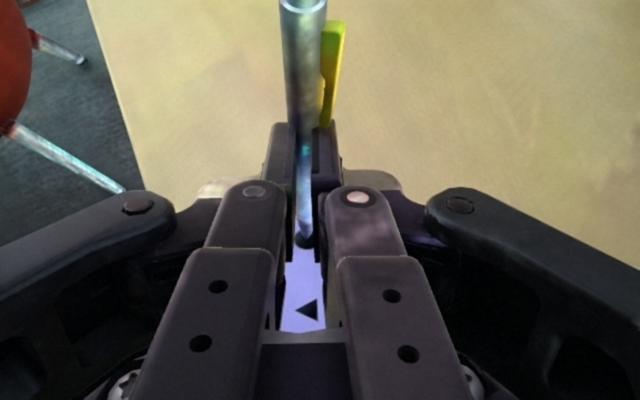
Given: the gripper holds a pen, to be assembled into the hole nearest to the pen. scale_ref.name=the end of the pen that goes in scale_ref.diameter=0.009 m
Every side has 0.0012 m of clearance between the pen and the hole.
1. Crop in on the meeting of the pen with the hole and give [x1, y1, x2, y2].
[260, 180, 360, 280]
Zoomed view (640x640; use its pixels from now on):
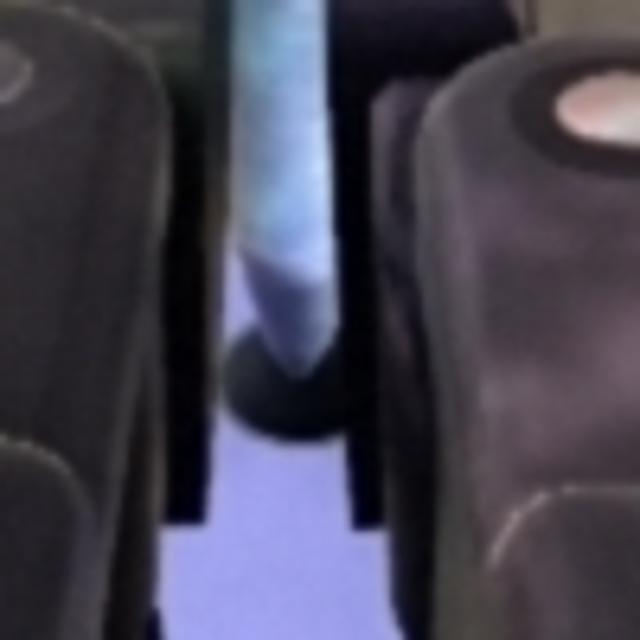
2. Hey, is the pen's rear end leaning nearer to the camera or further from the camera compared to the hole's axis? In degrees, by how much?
19° nearer
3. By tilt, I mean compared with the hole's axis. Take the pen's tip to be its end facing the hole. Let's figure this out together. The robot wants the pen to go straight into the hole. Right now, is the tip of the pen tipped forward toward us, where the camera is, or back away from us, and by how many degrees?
Back away from us, 19 degrees.
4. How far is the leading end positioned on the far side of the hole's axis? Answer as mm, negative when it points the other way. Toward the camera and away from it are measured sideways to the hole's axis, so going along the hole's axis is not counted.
-0.5
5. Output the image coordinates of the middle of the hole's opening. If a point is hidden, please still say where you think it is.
(302, 378)
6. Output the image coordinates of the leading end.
(298, 374)
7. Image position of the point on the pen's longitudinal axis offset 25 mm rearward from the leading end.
(297, 233)
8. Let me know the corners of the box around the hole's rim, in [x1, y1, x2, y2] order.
[220, 318, 384, 441]
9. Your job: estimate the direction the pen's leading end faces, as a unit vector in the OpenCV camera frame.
[-0.02, 0.42, 0.91]
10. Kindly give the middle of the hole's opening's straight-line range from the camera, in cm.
20.0 cm
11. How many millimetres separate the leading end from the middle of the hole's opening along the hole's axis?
1.1 mm
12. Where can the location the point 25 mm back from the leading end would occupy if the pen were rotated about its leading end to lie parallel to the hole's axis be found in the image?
(302, 120)
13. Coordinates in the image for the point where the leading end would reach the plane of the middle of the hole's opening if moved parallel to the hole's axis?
(298, 384)
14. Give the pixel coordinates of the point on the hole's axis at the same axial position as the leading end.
(302, 368)
